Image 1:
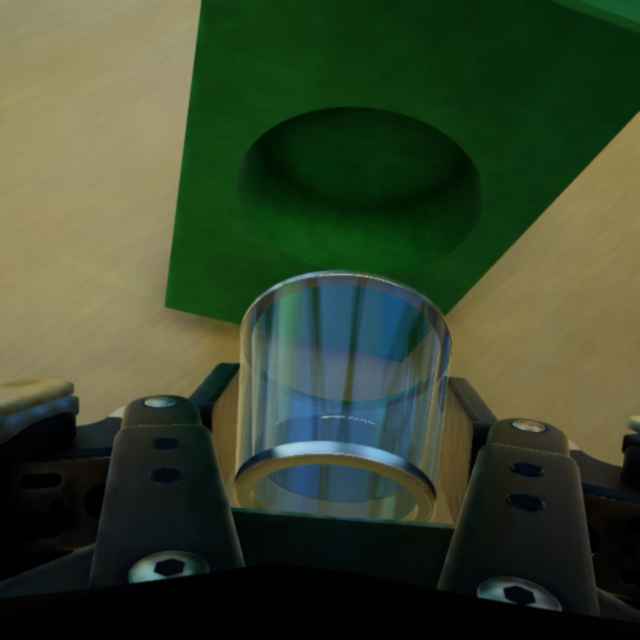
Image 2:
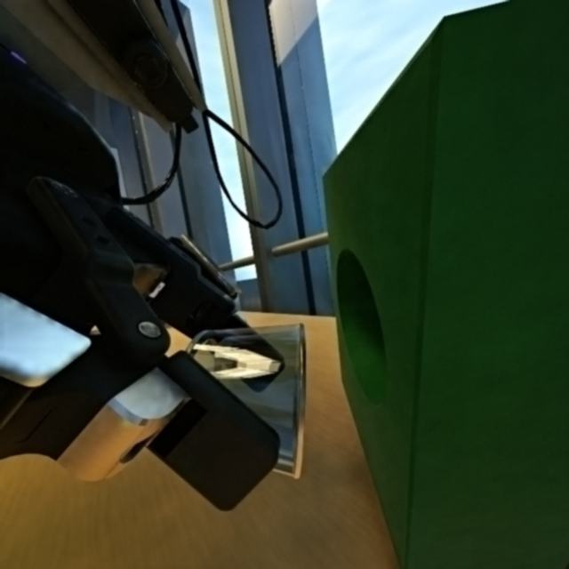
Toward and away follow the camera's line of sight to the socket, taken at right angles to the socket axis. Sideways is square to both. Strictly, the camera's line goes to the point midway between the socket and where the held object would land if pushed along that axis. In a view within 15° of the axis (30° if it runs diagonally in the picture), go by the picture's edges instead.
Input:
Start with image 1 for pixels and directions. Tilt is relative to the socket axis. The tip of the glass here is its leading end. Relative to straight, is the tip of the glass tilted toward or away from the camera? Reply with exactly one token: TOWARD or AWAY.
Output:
AWAY
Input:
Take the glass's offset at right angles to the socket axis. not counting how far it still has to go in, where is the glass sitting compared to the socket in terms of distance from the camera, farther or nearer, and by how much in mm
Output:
farther, 23.2 mm
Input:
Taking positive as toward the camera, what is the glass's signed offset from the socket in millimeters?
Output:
-23.2 mm
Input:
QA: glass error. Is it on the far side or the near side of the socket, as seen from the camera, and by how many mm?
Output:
Far side, 23.2 mm
